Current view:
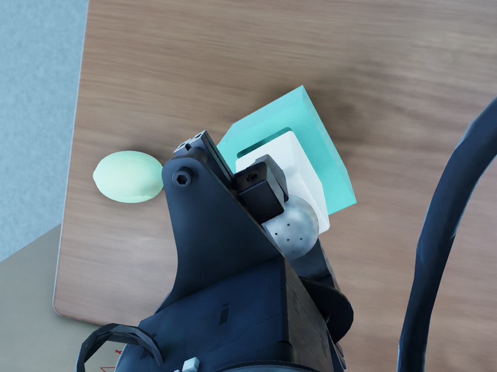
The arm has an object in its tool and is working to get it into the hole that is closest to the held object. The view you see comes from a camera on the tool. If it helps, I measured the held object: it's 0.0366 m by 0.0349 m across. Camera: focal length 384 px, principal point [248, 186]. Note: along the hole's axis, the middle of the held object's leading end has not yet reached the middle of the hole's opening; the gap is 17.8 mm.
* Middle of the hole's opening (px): [277, 167]
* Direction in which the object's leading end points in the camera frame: [0.03, -0.36, 0.93]
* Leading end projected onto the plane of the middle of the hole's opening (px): [280, 162]
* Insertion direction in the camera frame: [0.13, -0.38, 0.92]
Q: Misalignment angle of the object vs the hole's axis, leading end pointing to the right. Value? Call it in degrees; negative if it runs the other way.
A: -5.4
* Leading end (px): [279, 173]
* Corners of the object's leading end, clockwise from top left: [234, 160], [291, 128], [323, 185], [267, 214]
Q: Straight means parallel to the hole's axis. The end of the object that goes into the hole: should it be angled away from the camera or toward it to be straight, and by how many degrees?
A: Toward the camera, 1.8°
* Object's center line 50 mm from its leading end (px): [284, 212]
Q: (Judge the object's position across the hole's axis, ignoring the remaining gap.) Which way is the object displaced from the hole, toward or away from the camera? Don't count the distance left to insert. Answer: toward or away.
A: toward
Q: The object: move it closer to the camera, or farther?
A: Farther
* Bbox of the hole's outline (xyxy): [235, 125, 319, 205]
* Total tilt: 5.7°
